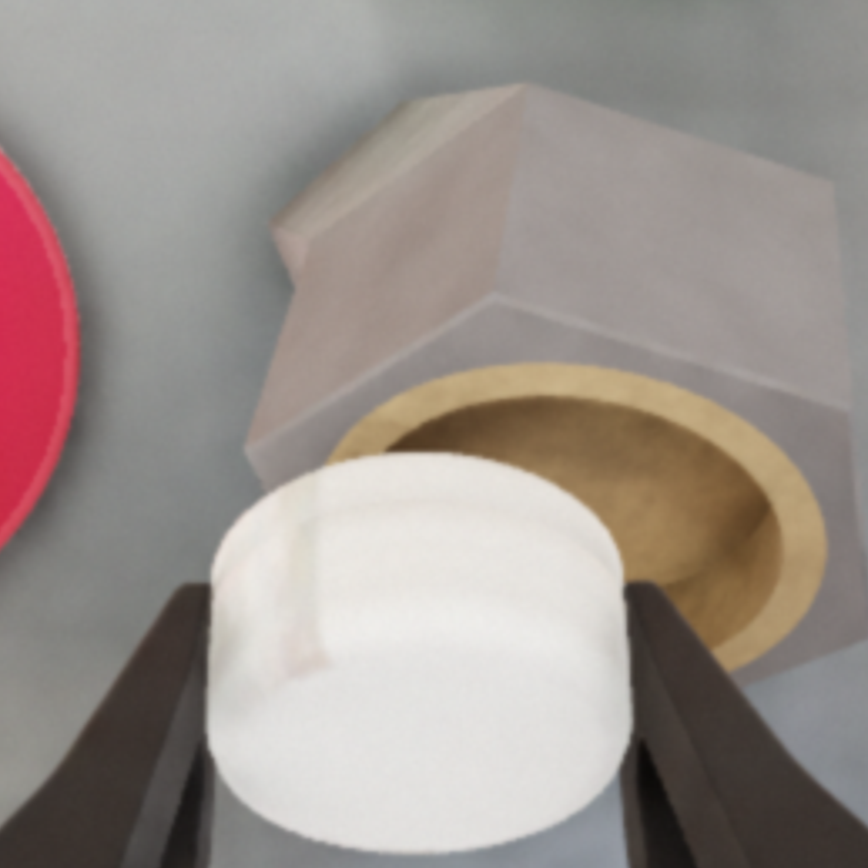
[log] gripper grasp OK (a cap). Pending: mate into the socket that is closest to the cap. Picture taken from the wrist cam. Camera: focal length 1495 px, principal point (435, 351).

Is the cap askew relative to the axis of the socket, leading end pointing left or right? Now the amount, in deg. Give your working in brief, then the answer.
Leading end at (417, 583)
20 mm back along its center line: (420, 755)
If it were straight, that would be at (386, 752)
The difference has a component of 34.4 px right
At about 10.74 px/mm, that's 34.4 / 10.74 = 3.2 mm
Its back end leans asin(3.2 / 20) = 9° that way, so its leading end points left
Answer: 9° left

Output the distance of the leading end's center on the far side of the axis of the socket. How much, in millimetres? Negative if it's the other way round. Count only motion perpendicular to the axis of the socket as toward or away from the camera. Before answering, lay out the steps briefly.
Leading end at (417, 583), socket at (564, 549)
Gap along the axis ≈ 8.7 mm
Pushed straight in, it lands at (429, 519)
Its miss has a component of 9.5 px to the near side
Scale that way ≈ 6.05 px/mm
Offset = 9.5 / 6.05 = 1.6 mm
Answer: -1.6
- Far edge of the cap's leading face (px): (407, 698)
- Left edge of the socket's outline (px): (353, 517)
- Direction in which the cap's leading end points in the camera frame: [-0.02, -0.69, 0.73]
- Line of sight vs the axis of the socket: 50°
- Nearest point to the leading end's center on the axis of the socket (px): (558, 614)
